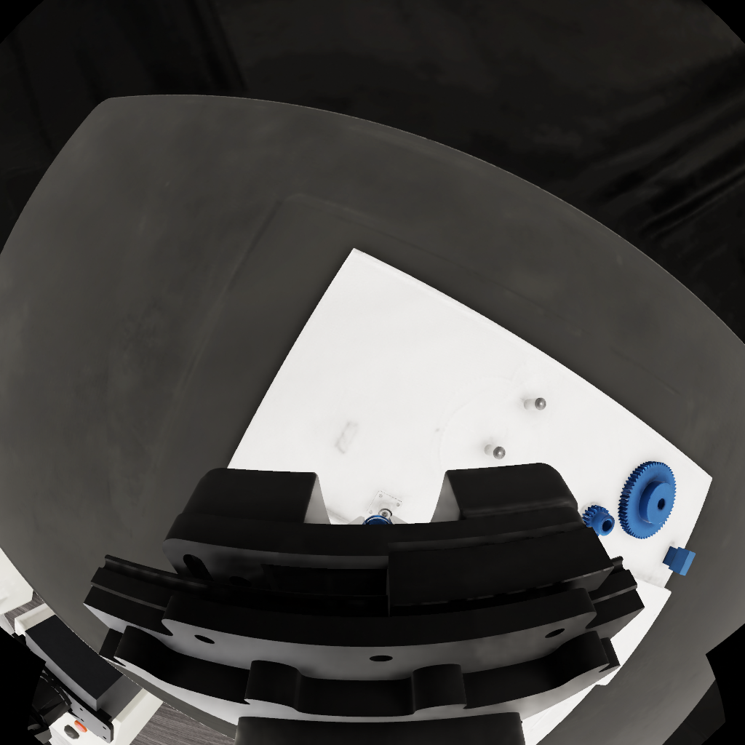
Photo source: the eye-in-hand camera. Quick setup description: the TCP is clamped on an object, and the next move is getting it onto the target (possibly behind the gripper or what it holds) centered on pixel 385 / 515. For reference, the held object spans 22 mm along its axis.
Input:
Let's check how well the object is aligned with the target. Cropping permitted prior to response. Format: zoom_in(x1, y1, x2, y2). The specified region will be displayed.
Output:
zoom_in(320, 460, 420, 560)
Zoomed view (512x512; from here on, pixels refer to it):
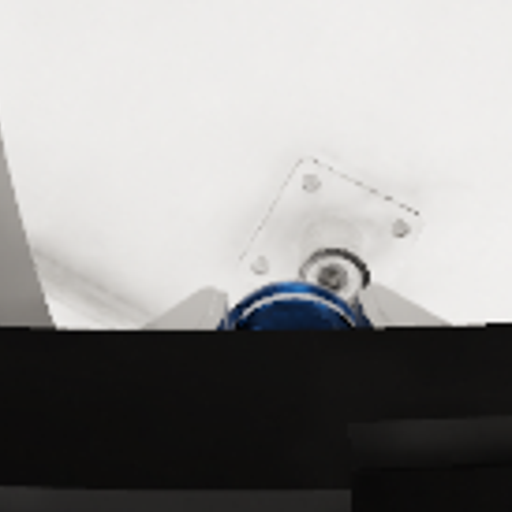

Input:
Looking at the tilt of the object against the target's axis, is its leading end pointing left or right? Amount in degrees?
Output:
left, 1°

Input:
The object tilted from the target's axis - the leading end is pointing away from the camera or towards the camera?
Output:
away

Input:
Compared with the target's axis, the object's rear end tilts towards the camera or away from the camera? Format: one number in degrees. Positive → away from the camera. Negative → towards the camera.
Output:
-12

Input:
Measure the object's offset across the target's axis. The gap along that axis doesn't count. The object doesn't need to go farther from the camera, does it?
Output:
Yes, it does.

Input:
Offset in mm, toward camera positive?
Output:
2.2 mm

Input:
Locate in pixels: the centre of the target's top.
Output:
(333, 284)

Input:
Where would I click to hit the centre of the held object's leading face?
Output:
(292, 350)

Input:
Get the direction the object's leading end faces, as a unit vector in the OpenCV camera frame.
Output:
[0.00, 0.33, 0.95]

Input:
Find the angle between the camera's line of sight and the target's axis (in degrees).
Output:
17°

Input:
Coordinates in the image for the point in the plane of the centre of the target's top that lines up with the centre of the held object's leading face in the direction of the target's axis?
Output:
(291, 267)
